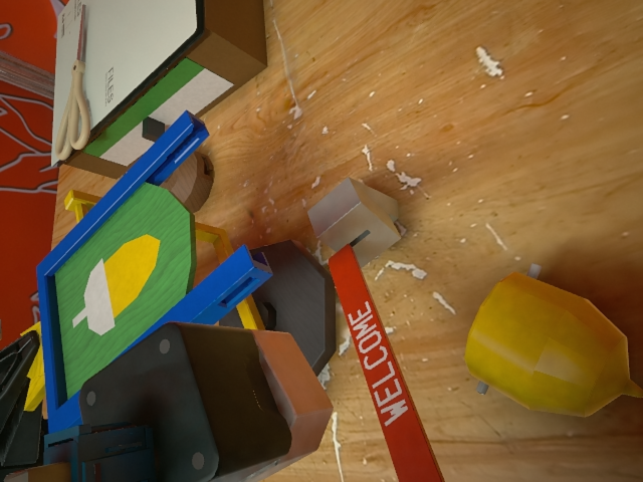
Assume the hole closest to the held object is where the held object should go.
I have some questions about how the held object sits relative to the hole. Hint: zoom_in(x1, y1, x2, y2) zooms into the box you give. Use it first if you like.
zoom_in(260, 200, 410, 350)
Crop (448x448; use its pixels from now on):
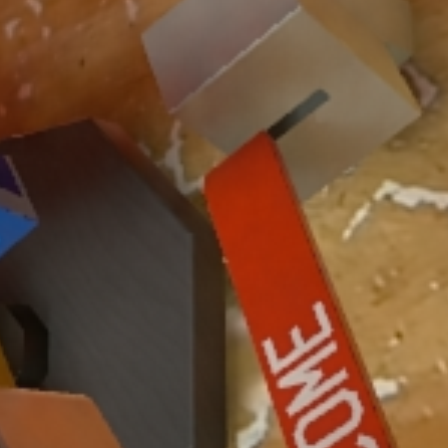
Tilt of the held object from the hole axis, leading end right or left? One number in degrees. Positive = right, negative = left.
1.3
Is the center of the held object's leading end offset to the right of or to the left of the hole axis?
Left
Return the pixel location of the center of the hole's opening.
(290, 120)
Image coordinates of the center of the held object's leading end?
(234, 153)
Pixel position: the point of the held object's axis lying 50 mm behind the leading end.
(303, 344)
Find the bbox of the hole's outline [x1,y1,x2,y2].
[249, 87, 331, 152]
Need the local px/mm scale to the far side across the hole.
3.4
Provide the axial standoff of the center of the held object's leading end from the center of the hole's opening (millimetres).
3.1 mm
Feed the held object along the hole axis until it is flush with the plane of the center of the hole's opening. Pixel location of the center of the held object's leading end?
(230, 143)
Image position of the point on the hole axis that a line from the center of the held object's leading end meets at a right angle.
(294, 130)
